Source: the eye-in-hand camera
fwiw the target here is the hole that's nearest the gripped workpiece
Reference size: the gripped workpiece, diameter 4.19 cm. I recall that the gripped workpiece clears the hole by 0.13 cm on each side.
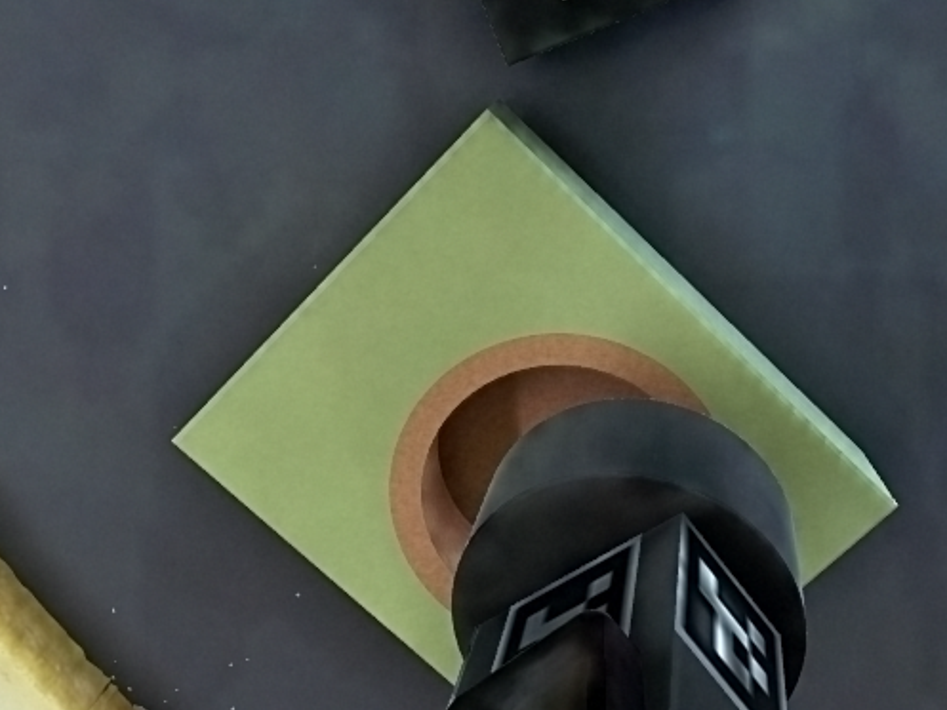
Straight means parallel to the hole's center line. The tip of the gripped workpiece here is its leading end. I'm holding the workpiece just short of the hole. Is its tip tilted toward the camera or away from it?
Toward the camera.
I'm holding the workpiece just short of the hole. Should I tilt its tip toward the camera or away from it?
Away from the camera.
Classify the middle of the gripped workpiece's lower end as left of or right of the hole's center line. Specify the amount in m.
0.0109 m right
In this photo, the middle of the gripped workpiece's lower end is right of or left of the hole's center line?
Right
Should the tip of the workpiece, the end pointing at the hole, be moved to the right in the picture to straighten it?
No
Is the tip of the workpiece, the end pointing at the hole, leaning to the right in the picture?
Yes
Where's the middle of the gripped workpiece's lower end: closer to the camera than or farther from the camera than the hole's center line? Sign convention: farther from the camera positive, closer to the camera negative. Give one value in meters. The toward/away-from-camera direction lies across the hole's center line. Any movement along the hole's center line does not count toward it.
-0.0052
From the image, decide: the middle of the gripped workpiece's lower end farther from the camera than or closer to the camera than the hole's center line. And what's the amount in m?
0.0052 m closer
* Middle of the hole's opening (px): (560, 497)
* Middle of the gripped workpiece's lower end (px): (636, 536)
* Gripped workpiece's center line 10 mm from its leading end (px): (630, 582)
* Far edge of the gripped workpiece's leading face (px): (638, 663)
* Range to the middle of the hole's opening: 15.9 cm
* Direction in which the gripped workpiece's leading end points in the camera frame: [0.16, -0.30, 0.94]
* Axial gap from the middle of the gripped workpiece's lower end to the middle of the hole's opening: 0.0213 m
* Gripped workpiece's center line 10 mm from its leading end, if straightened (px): (640, 576)
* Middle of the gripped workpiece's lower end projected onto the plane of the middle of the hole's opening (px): (628, 466)
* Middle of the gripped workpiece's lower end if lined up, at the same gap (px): (556, 571)
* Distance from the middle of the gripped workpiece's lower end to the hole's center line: 0.0121 m
